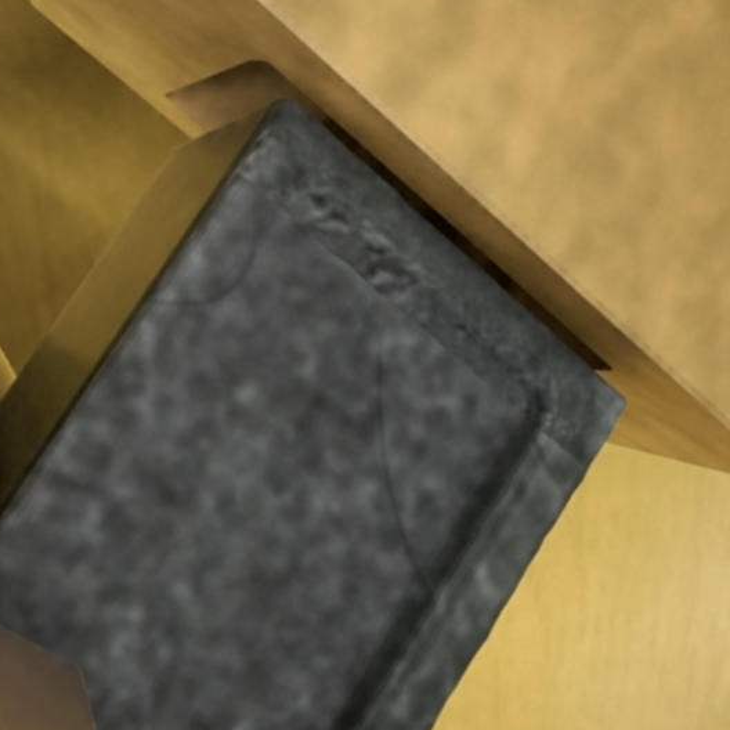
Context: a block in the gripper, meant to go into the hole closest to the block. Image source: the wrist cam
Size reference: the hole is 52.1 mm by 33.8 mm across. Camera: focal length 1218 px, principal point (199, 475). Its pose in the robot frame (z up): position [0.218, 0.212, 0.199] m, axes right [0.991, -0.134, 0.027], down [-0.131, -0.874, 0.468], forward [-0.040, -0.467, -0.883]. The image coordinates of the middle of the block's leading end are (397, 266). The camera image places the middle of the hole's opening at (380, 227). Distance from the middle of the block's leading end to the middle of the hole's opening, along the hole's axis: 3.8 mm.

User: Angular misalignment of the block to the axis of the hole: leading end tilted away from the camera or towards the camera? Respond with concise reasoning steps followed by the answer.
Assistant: If it were straight, the block would be seen about 75° from end-on
It's seen about 70° from end-on
Its tail end leans 75 - 70 = 5° towards the camera, so its leading end points away from the camera
Final answer: away
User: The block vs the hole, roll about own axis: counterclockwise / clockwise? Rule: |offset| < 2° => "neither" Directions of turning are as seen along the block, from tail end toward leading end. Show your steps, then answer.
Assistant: Across its leading end, its midline runs from (227, 118) to (546, 396)
Matched to the hole, that would run from (227, 117) to (546, 396)
So it's rolled about 0°
Final answer: neither
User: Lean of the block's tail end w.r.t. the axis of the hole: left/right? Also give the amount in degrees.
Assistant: 2° right
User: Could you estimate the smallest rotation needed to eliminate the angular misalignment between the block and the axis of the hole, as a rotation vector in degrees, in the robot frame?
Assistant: [4, -4, 0]
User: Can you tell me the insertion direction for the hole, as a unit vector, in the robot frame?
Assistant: [0.67, 0.63, -0.39]
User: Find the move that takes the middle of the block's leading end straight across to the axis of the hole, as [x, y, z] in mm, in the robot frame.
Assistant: [-3.2, 0.0, -5.4]
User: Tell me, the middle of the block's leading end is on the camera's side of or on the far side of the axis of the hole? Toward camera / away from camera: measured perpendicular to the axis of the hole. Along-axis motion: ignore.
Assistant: camera's side
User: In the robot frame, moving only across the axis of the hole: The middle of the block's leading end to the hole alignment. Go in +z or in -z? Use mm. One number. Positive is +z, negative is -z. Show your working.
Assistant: Move right ≈ -4.0 mm, along [0.74, -0.60, 0.31]
Move away from the camera ≈ 4.8 mm, along [-0.04, -0.49, -0.87]
z: -4.0 × 0.31 + 4.8 × -0.87 = -5.4 mm
Final answer: -5.4
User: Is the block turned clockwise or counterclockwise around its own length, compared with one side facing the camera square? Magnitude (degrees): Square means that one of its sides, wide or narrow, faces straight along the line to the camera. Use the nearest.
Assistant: 23° clockwise
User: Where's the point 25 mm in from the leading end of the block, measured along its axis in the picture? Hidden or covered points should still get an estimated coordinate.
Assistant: (275, 454)
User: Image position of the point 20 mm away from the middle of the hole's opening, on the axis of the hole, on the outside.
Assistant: (280, 371)
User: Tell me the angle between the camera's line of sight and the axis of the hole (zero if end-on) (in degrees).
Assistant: 74
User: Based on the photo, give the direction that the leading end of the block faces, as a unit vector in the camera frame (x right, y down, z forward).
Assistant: [0.54, -0.83, 0.13]
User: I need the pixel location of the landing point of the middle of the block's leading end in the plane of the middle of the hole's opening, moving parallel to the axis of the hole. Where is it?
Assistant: (416, 238)
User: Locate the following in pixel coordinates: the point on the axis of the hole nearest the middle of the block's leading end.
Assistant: (361, 254)
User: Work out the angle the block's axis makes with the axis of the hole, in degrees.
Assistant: 6
